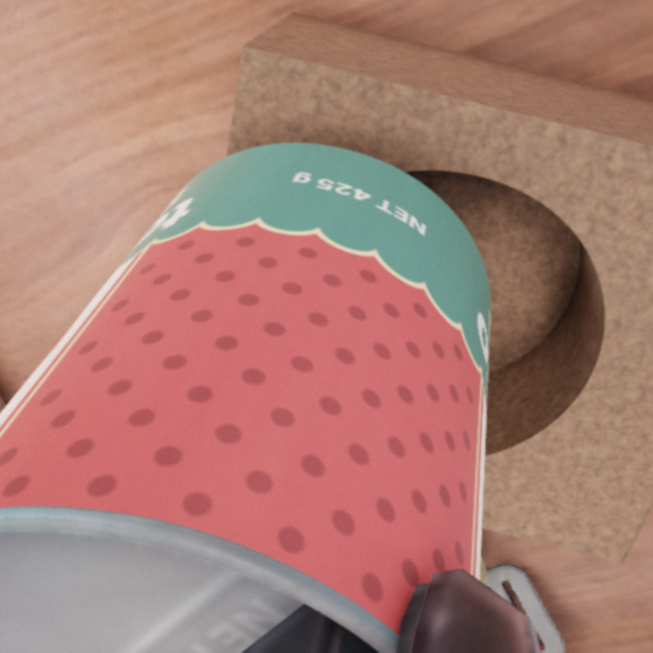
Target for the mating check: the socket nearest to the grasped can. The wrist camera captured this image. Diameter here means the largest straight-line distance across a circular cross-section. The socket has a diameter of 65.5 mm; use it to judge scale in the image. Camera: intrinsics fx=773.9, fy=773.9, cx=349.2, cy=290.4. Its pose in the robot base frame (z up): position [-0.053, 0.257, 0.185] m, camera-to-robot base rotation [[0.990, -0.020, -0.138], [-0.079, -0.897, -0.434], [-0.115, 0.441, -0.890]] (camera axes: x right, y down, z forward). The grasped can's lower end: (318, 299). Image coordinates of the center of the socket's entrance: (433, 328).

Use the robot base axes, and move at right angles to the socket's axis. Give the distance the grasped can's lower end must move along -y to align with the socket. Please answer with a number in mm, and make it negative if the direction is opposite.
9.7
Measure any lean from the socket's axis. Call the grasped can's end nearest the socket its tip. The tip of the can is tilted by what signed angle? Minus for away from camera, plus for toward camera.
+7.3°
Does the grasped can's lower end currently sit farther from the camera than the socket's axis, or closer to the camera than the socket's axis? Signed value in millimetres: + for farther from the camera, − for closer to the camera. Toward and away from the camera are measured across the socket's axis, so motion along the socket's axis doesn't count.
-4.8
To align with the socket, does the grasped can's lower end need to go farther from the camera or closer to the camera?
farther
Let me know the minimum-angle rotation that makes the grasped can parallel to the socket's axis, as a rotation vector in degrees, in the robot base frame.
[-7, 4, 0]
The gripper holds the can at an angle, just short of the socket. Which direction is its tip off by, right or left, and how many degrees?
Right, 2.4 degrees
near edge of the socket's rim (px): (467, 171)
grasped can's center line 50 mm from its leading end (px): (242, 501)
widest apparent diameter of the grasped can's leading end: 343 px
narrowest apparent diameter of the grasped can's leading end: 275 px
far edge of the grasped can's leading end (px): (303, 422)
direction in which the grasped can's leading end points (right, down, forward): [0.17, -0.54, 0.82]
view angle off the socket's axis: 29.0°
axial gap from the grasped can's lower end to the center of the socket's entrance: 5.6 mm
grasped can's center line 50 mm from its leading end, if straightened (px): (261, 470)
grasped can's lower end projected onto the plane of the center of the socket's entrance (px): (322, 286)
